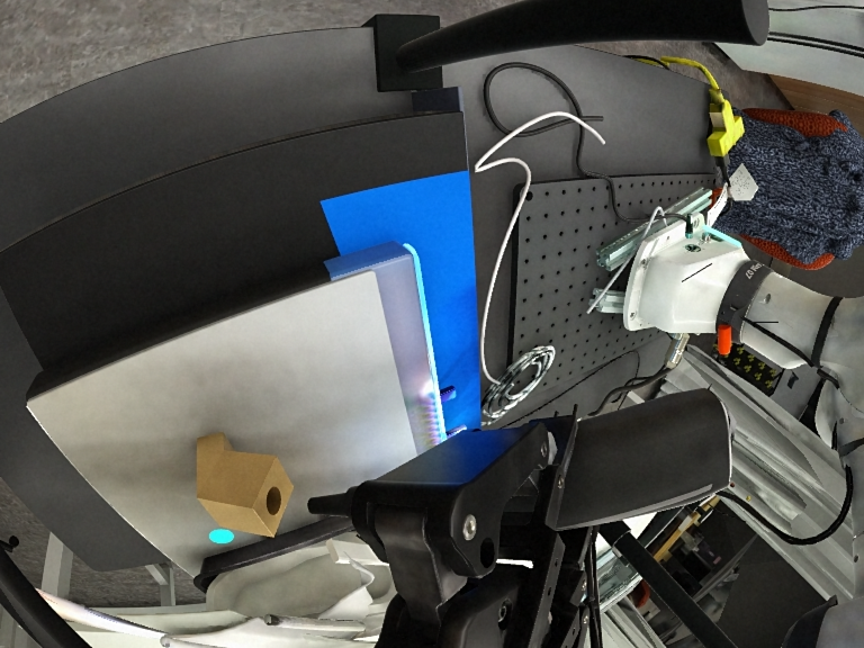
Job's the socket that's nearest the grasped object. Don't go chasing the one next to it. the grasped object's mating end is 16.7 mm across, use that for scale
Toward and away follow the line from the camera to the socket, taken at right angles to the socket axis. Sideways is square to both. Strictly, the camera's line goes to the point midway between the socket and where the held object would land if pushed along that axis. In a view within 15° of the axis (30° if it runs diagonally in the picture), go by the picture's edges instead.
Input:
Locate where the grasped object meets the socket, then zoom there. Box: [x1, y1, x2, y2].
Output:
[240, 430, 380, 570]
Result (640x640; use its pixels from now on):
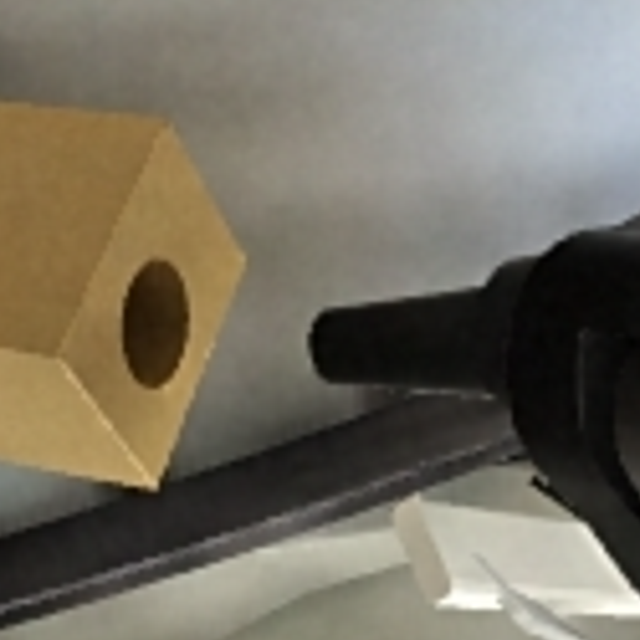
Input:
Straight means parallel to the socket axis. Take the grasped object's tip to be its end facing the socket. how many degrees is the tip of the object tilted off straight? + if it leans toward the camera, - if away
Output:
-16°
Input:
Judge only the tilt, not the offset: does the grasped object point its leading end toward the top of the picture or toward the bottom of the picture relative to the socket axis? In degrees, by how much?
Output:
Down, 6°
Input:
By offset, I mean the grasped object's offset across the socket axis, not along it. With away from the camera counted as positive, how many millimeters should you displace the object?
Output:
4.0 mm
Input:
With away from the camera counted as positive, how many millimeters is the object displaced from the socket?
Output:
-4.0 mm
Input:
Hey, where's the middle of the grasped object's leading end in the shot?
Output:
[334, 346]
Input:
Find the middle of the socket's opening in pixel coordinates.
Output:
[156, 323]
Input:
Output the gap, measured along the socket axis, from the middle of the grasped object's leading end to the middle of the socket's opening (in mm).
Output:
28.7 mm
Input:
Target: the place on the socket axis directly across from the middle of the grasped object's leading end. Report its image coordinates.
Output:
[347, 347]
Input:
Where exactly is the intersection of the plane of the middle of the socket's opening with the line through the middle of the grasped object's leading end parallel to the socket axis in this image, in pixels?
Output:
[141, 322]
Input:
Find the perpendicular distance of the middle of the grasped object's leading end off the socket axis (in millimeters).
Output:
4.0 mm
